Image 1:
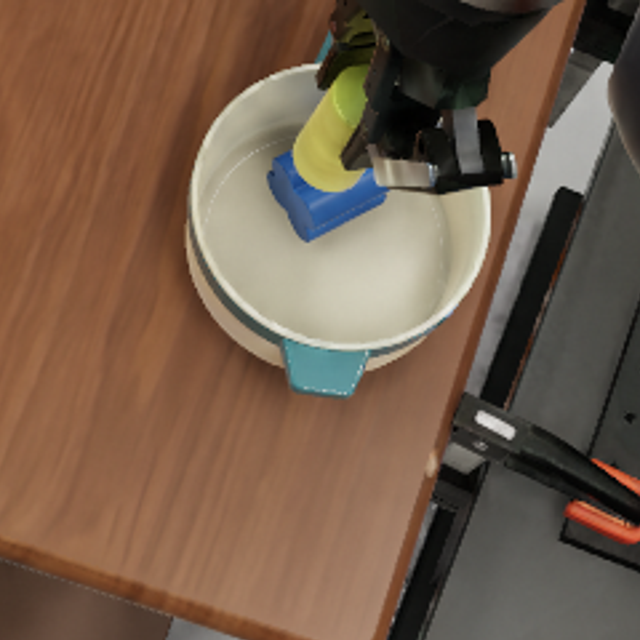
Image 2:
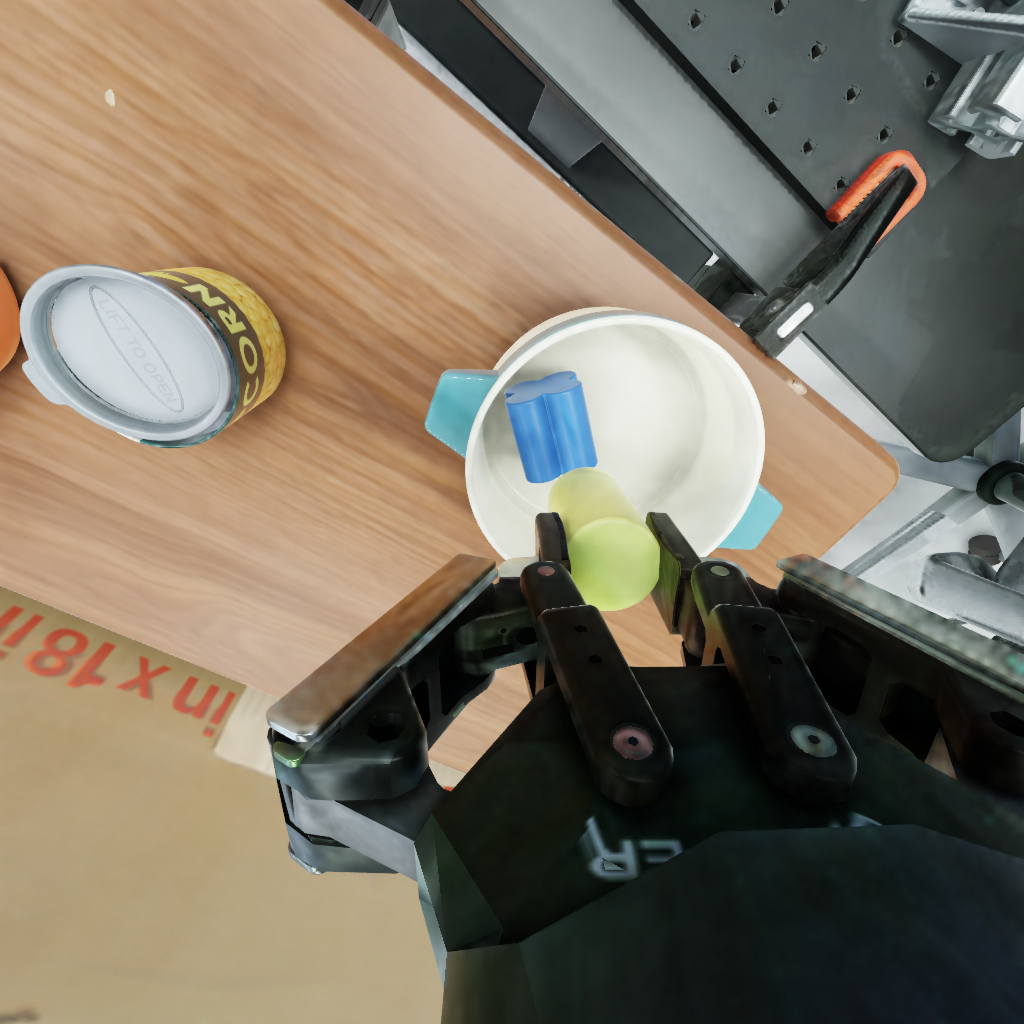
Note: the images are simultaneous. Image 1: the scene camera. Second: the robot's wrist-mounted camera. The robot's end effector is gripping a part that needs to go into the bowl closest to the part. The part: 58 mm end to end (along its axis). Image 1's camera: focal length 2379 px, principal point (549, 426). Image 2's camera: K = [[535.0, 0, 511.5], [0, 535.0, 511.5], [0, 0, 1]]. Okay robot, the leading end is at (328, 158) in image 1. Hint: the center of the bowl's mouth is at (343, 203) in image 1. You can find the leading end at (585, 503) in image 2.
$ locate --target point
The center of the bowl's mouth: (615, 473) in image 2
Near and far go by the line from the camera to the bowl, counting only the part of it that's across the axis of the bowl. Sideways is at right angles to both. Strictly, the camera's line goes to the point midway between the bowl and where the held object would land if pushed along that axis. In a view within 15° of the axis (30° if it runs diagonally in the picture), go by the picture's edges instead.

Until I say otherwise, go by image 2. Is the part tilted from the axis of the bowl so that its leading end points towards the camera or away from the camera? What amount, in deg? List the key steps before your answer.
Leading end at (585, 503)
50 mm back along its center line: (606, 555)
If it were straight, that would be at (610, 576)
The difference has a component of 19.8 px towards the camera
At about 2.69 px/mm, that's 19.8 / 2.69 = 7.4 mm
Its rear end leans asin(7.4 / 50) = 9° that way, so its leading end points away from the camera
=> 9° away
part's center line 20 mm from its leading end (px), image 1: (342, 138)
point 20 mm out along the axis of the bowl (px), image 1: (351, 187)
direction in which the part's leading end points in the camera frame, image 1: [-0.37, 0.30, 0.88]
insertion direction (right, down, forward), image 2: [-0.04, -0.46, 0.88]
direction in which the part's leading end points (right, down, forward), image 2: [0.00, -0.33, 0.94]
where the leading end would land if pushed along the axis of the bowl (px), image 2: (578, 485)
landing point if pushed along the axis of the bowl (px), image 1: (321, 172)
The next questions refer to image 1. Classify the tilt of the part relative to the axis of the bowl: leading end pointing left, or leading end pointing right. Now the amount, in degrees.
5° left
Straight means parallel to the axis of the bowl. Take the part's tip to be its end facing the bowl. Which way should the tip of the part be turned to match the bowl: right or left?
Right
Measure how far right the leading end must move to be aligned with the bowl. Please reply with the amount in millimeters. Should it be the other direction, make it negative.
13.5
